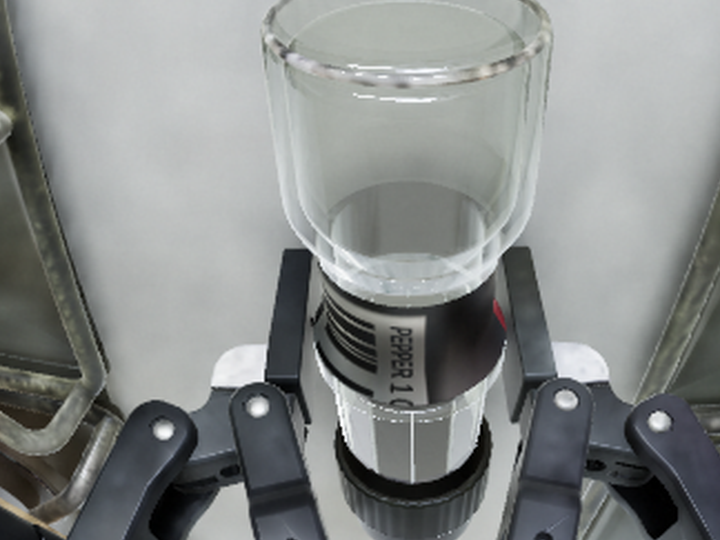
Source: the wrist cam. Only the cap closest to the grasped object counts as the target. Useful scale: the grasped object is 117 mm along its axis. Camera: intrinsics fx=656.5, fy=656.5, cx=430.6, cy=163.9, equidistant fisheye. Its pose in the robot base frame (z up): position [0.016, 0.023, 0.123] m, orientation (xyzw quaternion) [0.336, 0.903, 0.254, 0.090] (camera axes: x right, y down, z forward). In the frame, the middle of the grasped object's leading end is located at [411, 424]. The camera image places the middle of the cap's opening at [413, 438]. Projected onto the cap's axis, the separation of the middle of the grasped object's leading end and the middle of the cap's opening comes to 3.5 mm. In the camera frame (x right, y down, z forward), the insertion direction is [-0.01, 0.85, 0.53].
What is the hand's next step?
Tilt the grasped object's tail end 3.9° farther from the camera, pivoting on its leading end. Move the grasped object 2.3 mm closer to the camera. Then guide it straight in.
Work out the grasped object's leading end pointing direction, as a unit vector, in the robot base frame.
[0.66, 0.75, -0.07]
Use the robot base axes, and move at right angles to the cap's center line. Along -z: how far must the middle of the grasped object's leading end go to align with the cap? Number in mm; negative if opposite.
-2.3
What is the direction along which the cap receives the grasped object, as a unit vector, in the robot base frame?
[0.66, 0.75, -0.01]
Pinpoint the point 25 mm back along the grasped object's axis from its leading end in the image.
[410, 371]
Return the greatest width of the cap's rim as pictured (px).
143
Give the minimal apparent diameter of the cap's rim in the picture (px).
115
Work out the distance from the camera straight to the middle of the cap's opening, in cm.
18.3 cm
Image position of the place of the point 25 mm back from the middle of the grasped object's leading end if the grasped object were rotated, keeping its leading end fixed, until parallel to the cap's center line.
[410, 365]
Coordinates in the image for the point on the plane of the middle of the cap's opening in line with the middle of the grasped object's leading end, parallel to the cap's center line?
[411, 432]
